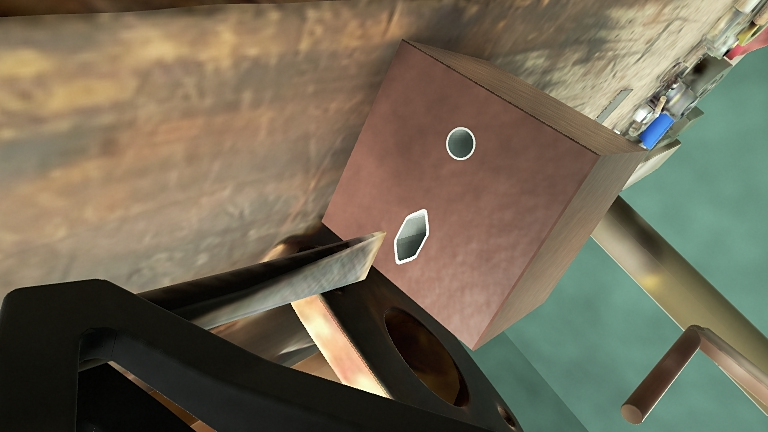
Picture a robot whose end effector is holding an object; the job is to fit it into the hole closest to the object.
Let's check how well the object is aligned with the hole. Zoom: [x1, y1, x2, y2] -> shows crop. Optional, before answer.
[200, 80, 520, 400]
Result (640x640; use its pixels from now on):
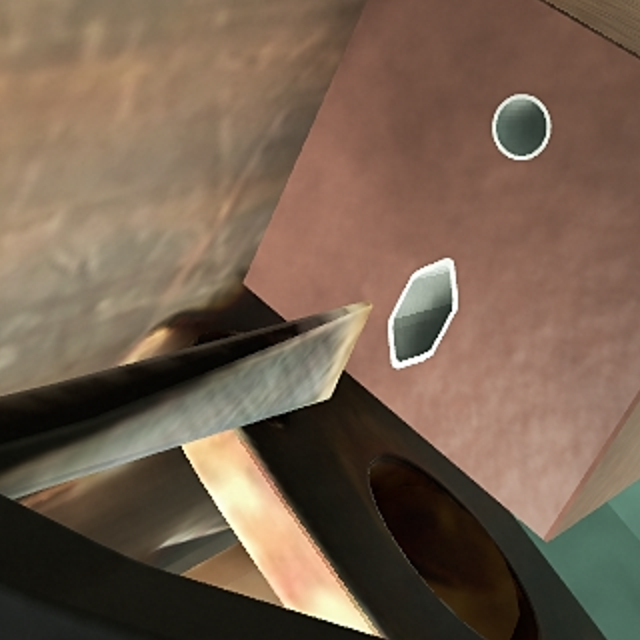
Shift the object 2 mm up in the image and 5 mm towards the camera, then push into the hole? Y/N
No. That move goes the wrong way. Move the object 2 mm up in the image and 5 mm away from the camera. Then guide it straight in.
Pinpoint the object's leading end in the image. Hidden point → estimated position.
(348, 350)
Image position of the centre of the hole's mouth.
(422, 314)
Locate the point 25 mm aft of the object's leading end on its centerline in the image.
(219, 387)
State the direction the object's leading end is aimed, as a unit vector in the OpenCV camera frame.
[0.60, -0.12, 0.79]
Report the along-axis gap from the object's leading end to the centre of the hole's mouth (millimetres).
27
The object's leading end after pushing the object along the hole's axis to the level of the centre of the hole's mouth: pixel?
(449, 320)
